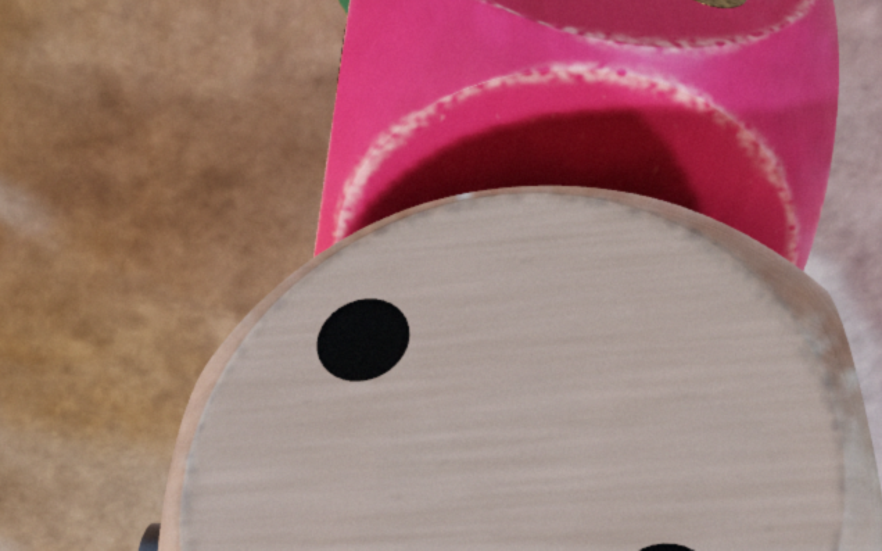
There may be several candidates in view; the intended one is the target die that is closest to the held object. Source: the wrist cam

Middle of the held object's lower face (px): (541, 336)
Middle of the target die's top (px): (562, 261)
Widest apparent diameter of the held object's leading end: 526 px
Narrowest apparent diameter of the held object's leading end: 284 px
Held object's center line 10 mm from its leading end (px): (543, 433)
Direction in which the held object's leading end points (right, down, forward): [0.01, -0.75, 0.66]
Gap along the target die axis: 10.4 mm
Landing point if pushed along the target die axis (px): (538, 260)

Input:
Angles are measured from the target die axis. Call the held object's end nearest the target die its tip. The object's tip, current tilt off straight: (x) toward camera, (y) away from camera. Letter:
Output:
x

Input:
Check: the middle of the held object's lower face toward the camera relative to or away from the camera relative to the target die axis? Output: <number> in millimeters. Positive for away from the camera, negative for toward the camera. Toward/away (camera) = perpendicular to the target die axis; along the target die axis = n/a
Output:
-0.2

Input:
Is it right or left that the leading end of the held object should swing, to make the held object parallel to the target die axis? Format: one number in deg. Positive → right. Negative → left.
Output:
0
